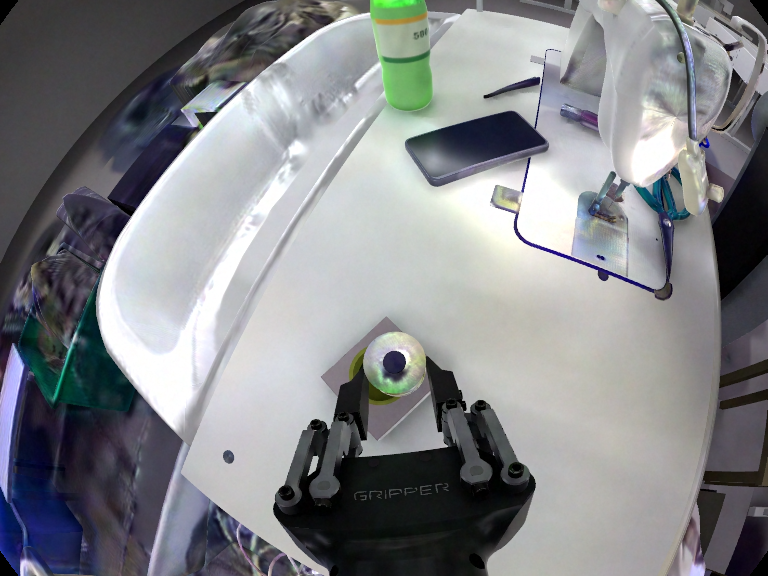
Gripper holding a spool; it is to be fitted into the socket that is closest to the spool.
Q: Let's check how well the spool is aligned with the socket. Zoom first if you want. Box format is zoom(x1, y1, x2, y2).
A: zoom(320, 310, 480, 470)
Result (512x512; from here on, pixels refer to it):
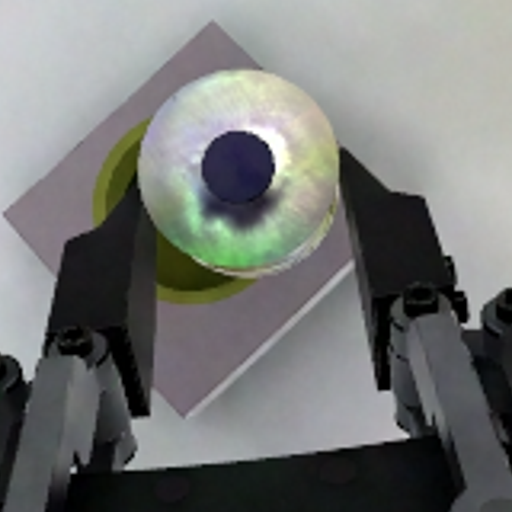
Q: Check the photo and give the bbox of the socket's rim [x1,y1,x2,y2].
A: [105, 119, 279, 291]
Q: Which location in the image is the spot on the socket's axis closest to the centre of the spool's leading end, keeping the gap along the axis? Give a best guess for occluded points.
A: (173, 186)
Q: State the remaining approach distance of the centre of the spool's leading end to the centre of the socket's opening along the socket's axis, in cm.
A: Unclear when looking along the axis: probably 0.60 to 3.10 cm. A look from the side would settle it.
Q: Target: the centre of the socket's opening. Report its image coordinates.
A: (191, 204)
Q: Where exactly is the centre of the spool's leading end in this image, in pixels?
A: (250, 189)
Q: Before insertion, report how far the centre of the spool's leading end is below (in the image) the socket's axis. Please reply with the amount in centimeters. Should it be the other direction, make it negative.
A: 0.12
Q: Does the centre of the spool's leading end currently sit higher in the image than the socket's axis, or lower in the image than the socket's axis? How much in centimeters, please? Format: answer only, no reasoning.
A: Lower, 0.12 cm
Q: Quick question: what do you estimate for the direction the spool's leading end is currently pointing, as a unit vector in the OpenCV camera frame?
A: [0.12, 0.40, 0.91]
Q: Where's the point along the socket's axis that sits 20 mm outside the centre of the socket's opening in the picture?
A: (177, 190)
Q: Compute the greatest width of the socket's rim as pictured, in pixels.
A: 176 px
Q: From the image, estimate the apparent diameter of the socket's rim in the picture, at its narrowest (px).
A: 169 px
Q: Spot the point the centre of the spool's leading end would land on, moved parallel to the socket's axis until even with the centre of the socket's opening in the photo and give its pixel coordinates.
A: (260, 207)
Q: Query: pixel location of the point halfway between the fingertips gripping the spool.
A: (243, 164)
